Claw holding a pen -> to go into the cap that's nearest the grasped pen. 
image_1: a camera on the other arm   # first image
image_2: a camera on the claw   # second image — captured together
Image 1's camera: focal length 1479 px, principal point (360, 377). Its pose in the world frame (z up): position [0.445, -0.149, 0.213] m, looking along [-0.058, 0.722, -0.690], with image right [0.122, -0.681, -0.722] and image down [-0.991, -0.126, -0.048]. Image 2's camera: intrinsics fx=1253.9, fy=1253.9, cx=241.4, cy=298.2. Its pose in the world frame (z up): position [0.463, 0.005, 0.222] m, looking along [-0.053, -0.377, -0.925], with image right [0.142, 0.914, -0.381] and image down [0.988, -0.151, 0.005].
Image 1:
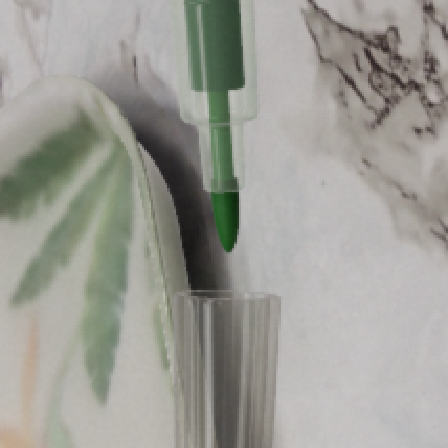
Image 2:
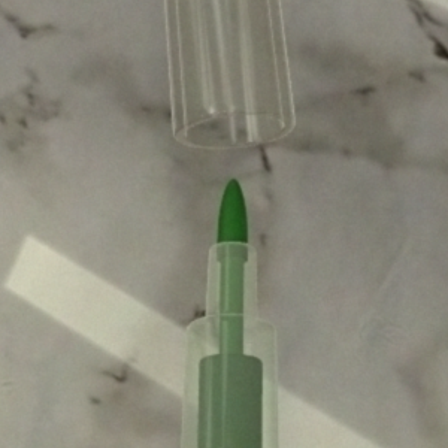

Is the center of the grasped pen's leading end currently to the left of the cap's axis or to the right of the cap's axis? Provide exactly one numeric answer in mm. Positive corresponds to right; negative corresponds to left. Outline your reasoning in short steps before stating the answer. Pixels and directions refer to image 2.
Leading end at (233, 178), cap at (234, 131)
Gap along the axis ≈ 4.2 mm
Pushed straight in, it lands at (228, 131)
Its miss has a component of 5.8 px left
Scale that way ≈ 11.66 px/mm
Offset = 5.8 / 11.66 = 0.5 mm
So: -0.5
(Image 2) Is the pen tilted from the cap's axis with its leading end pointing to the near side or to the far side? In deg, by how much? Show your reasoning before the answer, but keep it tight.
If it were straight, the pen would be seen about 75° from end-on
It's seen about 68° from end-on
Its rear end leans 75 - 68 = 7° to the near side, so its leading end points to the far side
So: 7 degrees to the far side
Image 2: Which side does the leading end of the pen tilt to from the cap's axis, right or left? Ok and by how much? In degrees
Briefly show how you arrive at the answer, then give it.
Leading end at (233, 178)
10 mm back along its center line: (232, 291)
If it were straight, that would be at (244, 293)
The difference has a component of 12.5 px left
At about 11.98 px/mm, that's 12.5 / 11.98 = 1.0 mm
Its rear end leans asin(1.0 / 10) = 6° that way, so its leading end points right
So: 6 degrees right
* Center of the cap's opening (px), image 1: (227, 295)
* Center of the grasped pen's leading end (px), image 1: (229, 253)
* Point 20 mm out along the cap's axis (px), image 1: (233, 89)
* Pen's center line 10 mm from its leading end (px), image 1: (222, 150)
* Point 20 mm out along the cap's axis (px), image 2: (257, 362)
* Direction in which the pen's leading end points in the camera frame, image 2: [0.01, -0.96, 0.28]
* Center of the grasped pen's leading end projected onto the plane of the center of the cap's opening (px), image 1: (228, 295)
